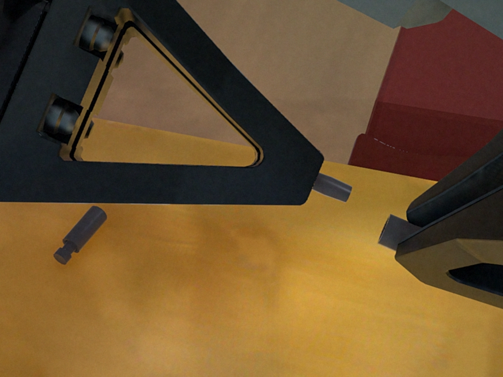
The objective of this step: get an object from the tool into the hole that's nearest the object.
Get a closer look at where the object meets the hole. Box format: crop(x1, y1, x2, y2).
crop(300, 160, 420, 280)
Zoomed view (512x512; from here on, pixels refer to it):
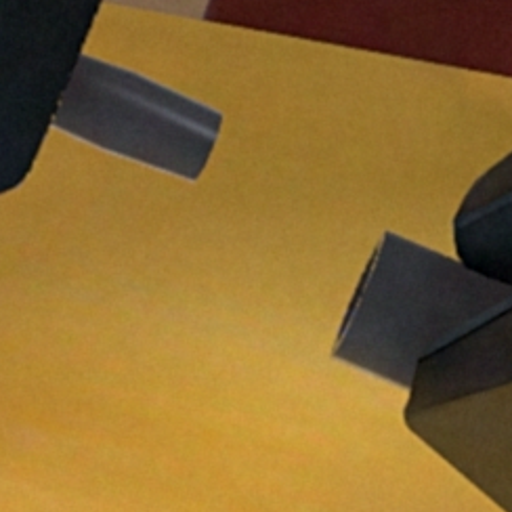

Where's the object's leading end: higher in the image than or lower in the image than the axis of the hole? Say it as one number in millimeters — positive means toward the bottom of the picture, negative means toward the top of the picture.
-4.6

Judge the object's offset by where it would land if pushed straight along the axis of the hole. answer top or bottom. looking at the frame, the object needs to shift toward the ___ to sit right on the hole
bottom

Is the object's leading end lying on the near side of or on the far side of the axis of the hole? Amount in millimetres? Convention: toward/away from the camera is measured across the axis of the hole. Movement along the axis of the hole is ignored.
Hard to tell from this view: probably between 4.0 mm to the near side and 8.0 mm to the far side. A closer look or another angle would help.

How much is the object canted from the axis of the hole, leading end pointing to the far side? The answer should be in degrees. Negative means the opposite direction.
9

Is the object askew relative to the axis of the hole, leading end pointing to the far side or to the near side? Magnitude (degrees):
9° to the far side

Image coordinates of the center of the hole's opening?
(358, 295)

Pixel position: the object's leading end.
(207, 147)

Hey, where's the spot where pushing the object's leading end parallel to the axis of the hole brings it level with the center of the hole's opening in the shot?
(389, 226)
